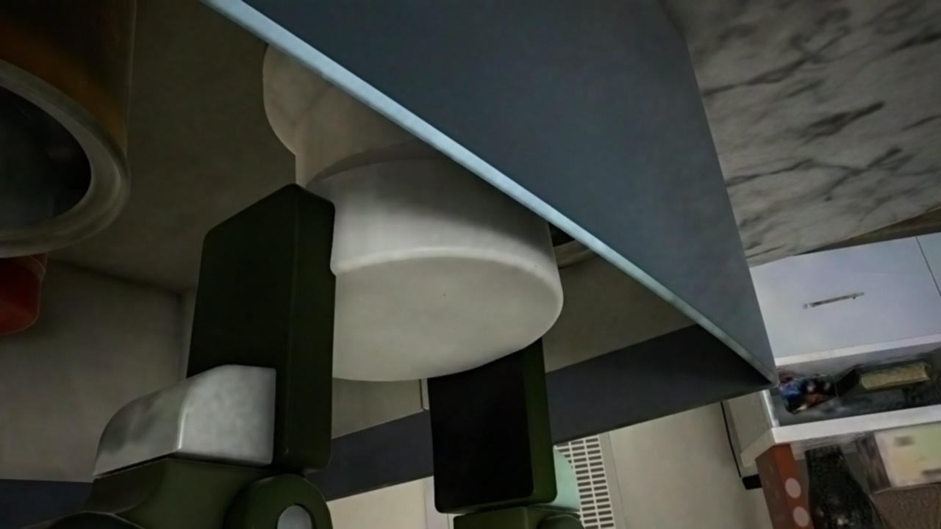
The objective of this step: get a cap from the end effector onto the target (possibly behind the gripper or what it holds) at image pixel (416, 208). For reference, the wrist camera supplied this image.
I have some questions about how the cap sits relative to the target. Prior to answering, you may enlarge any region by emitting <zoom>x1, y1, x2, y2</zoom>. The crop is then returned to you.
<zoom>180, 59, 650, 529</zoom>
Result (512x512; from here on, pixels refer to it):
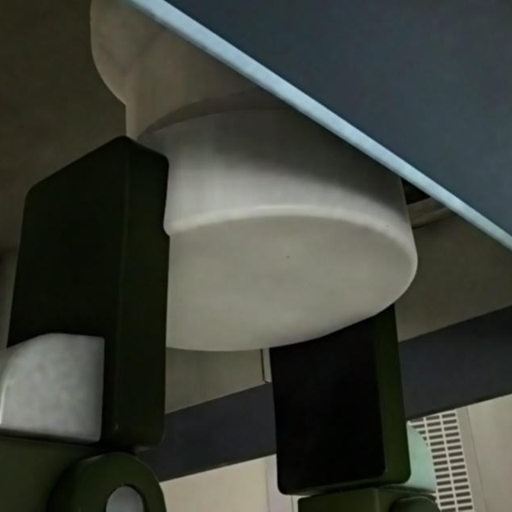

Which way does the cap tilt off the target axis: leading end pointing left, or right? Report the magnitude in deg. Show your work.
Leading end at (247, 202)
10 mm back along its center line: (254, 259)
If it were straight, that would be at (253, 262)
The difference has a component of 1.2 px right
At about 6.79 px/mm, that's 1.2 / 6.79 = 0.2 mm
Its tail end leans asin(0.2 / 10) = 1° that way, so its leading end points left
Final answer: 1° left

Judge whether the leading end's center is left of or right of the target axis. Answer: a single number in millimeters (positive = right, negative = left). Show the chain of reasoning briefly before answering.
Leading end at (247, 202), target at (257, 162)
Gap along the axis ≈ 8.2 mm
Pushed straight on, it lands at (243, 155)
Its miss has a component of 13.2 px left
Scale that way ≈ 6.3 px/mm
Offset = 13.2 / 6.3 = 2.1 mm
Final answer: -2.1

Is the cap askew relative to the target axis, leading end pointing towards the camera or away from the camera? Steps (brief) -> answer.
If it were straight, the cap would be seen about 64° from end-on
It's seen about 59° from end-on
Its tail end leans 64 - 59 = 5° towards the camera, so its leading end points away from the camera
Final answer: away

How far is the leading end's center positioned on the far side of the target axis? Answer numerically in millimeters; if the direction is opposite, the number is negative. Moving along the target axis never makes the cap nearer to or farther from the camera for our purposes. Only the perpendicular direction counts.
-2.8

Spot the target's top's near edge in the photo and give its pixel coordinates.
(252, 89)

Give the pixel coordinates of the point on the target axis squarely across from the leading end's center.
(262, 208)

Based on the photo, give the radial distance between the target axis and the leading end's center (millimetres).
3.5
